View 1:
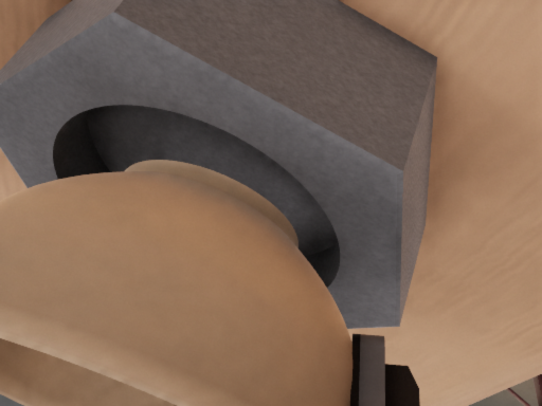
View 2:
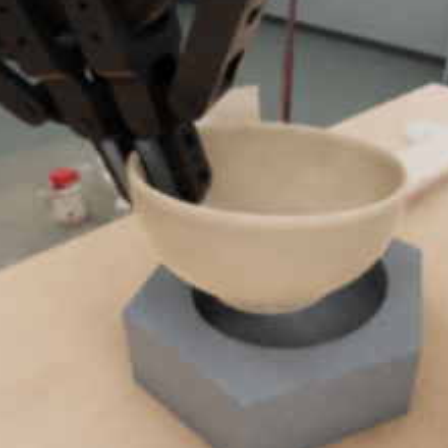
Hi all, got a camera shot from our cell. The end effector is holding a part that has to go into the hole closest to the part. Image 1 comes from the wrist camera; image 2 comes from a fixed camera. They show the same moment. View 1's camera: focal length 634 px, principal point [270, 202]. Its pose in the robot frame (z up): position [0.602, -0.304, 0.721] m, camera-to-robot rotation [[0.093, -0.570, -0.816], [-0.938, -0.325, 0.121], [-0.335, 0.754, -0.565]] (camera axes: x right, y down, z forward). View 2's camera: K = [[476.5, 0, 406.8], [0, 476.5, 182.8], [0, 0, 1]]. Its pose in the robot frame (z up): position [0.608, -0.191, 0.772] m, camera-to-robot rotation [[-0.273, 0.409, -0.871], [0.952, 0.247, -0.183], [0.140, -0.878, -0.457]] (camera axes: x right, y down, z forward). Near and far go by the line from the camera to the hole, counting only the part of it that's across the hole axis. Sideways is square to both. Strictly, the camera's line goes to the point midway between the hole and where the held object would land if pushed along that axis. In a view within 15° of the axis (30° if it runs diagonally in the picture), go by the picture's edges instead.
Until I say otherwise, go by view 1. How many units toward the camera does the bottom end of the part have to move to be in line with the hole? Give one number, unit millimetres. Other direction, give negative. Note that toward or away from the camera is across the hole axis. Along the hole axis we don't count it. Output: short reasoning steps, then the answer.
View 1: leading end at [208, 218], hole at [192, 220]
View 2: leading end at [273, 277], hole at [294, 275]
Let g be the gap along the axis, d the offset away from view 1's camera, and s the offset to the right in view 1
s ≈ 3.4 mm
In view 1 it looks -2.3 mm out along the axis: 0.87 g + 0.5 d - 0.01 s = -2.3
In view 2 it looks -8.5 mm across the axis (right is positive): 0.65 d - 0.76 s = -8.5
Solving: g = 2.6 mm, d = -9.1 mm
Final answer: -9.1
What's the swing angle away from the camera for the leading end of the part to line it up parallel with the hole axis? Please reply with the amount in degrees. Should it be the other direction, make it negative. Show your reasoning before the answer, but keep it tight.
If it were straight, the part would be seen about 59° from end-on
It's seen about 65° from end-on
Its rear end leans 65 - 59 = 6° away from the camera, so its leading end points toward the camera
Final answer: 6
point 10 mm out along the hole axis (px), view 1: [176, 250]
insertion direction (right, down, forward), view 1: [0.33, -0.75, 0.57]
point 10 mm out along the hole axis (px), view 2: [294, 256]
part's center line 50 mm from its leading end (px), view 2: [278, 166]
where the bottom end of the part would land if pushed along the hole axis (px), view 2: [273, 282]
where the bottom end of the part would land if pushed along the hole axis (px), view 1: [212, 211]
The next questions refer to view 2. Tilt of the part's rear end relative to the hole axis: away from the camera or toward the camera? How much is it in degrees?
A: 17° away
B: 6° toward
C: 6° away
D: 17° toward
C
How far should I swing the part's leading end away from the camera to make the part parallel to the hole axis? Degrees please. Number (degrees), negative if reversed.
6
